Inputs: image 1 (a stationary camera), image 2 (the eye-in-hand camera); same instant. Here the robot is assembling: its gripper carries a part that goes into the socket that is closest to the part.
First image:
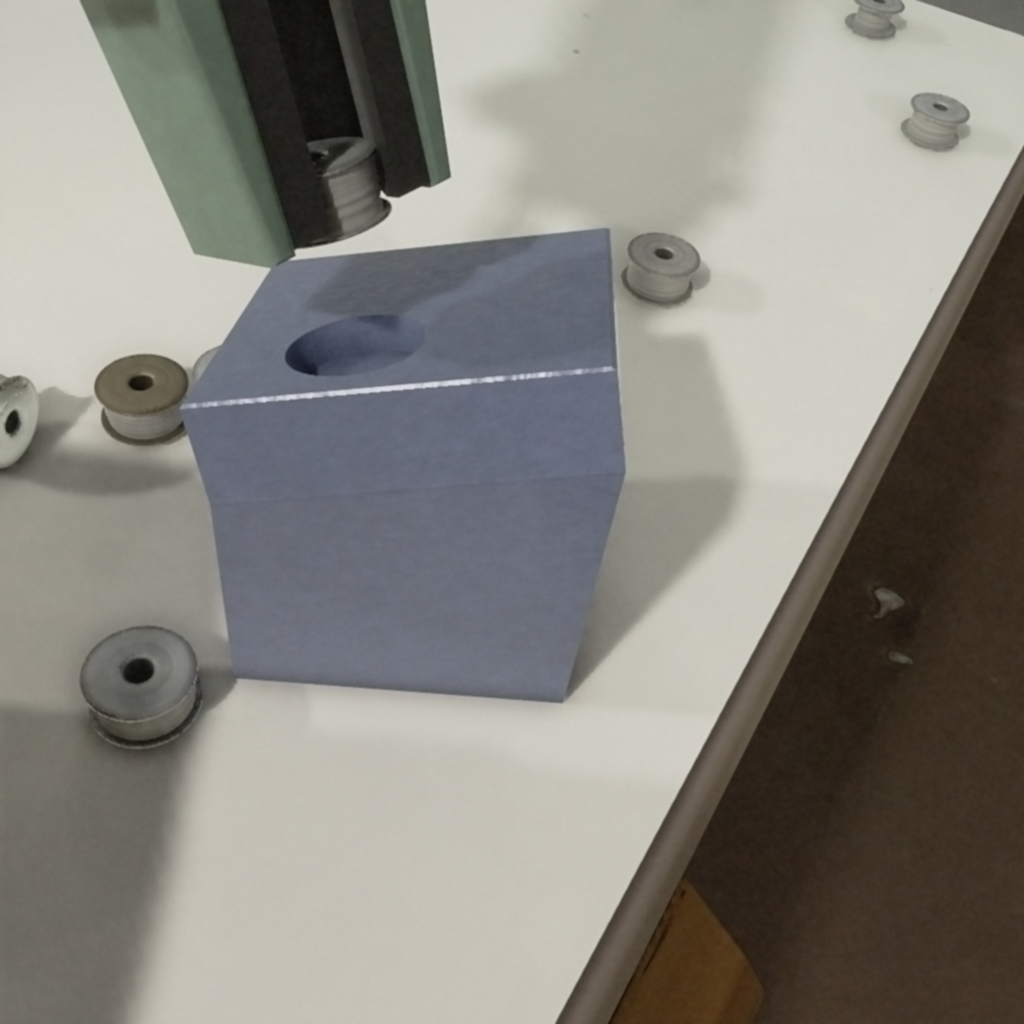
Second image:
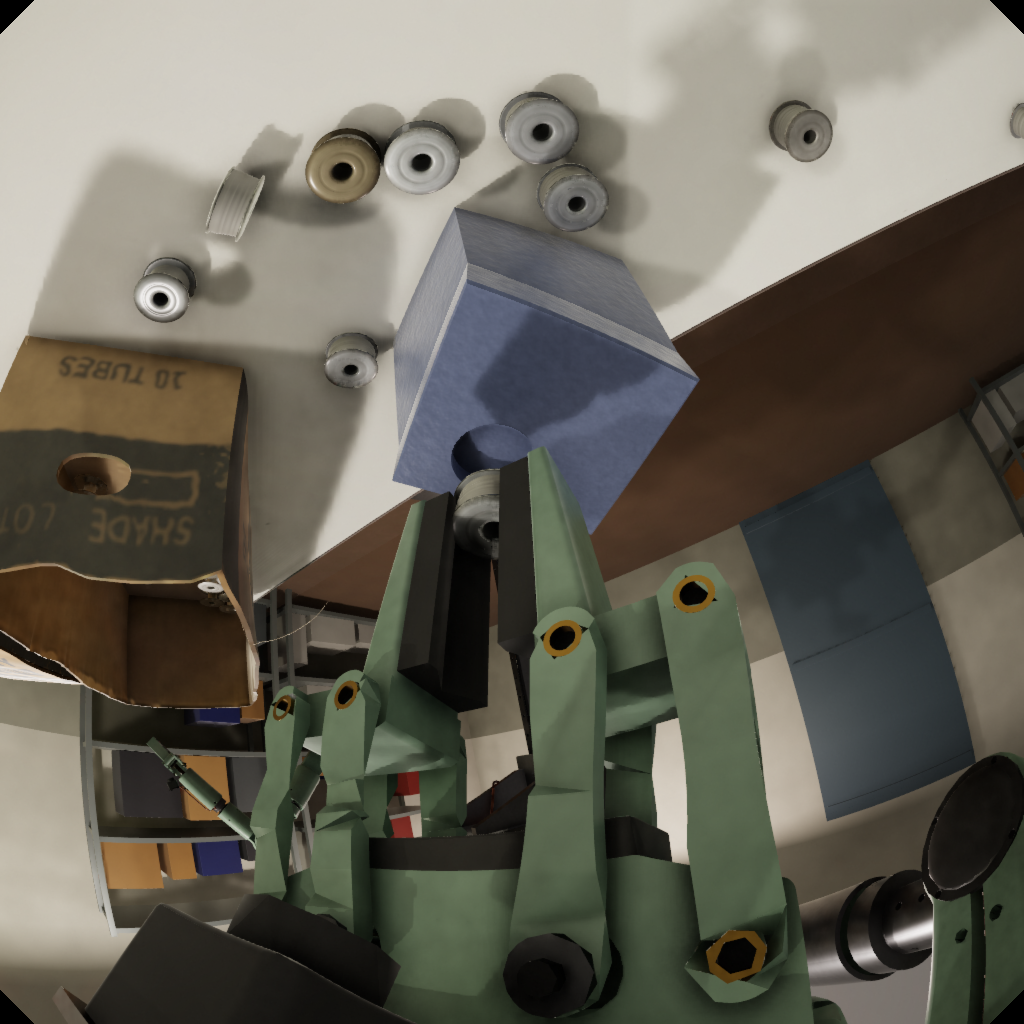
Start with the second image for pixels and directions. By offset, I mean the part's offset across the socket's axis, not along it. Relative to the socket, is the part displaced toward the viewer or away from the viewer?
Toward the viewer
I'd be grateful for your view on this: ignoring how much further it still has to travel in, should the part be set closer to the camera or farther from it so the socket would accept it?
farther
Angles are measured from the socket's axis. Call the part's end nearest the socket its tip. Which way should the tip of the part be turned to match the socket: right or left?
Left
